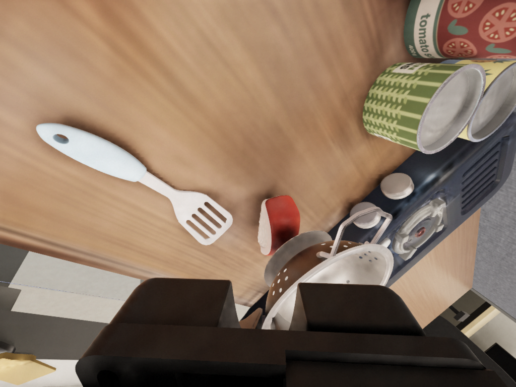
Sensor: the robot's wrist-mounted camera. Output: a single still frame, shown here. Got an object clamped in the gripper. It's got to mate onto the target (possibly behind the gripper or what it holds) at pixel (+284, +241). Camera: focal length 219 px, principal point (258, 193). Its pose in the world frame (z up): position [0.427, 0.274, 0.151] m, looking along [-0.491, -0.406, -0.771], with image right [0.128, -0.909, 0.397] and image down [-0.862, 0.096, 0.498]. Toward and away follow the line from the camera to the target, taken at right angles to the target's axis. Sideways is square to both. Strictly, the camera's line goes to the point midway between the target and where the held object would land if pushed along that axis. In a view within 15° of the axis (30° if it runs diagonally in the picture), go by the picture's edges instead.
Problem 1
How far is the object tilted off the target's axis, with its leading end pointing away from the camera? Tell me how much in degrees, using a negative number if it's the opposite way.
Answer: 0
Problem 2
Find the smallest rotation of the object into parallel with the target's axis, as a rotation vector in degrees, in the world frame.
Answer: [0, 0, 0]
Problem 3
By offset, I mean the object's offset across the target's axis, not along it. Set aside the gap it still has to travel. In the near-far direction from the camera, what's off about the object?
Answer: It's too far from the camera.
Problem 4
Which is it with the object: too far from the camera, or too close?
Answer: Too far from the camera, 4.2 mm.
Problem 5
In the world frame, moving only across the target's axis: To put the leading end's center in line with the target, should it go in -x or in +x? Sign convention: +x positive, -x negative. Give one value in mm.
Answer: 3.1
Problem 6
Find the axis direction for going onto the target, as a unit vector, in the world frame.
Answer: [0.00, 0.00, -1.00]
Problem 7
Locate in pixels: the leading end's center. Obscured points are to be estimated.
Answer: (299, 261)
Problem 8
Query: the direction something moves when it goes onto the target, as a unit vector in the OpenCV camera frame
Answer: [-0.40, -0.50, 0.77]
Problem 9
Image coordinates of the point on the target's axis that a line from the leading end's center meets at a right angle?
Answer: (297, 259)
